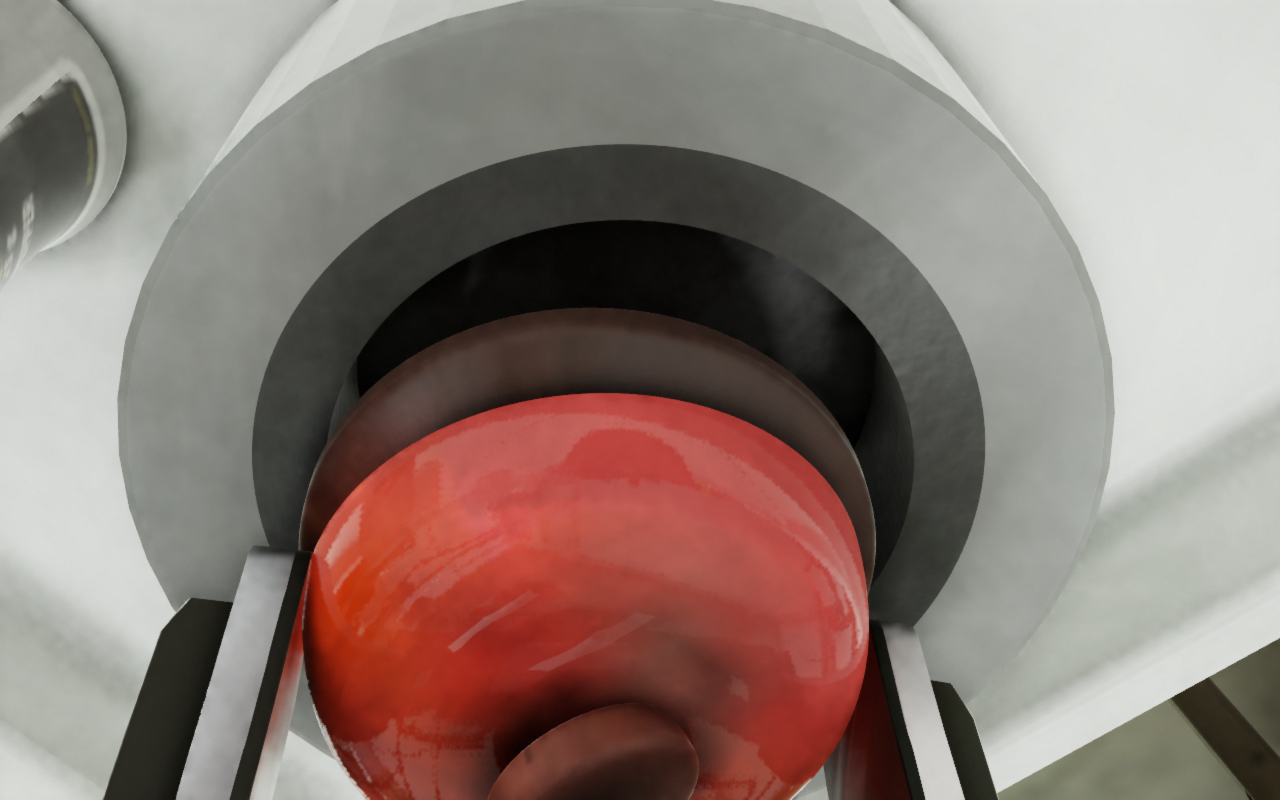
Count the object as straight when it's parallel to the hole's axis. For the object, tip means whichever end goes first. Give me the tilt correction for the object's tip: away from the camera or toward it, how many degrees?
Away from the camera, 2°
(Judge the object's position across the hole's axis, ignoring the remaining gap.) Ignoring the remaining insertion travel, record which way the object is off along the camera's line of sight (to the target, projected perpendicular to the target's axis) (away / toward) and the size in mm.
Away, 6.9 mm
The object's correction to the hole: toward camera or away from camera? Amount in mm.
Toward camera, 6.9 mm.
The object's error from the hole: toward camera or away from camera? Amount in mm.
Away from camera, 6.9 mm.
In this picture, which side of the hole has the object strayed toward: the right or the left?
It has strayed toward the left.
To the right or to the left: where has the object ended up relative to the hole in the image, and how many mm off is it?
To the left, 4.2 mm
